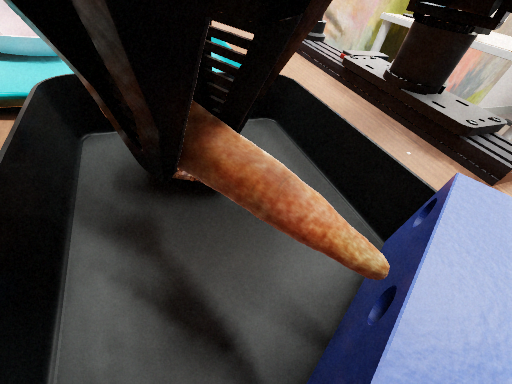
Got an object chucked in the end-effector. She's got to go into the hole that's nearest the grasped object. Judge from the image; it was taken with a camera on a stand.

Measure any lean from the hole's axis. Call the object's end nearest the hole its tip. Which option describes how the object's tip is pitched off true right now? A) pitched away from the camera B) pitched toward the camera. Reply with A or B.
A
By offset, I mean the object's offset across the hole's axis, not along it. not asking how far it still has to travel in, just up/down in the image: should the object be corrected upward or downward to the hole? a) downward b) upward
a
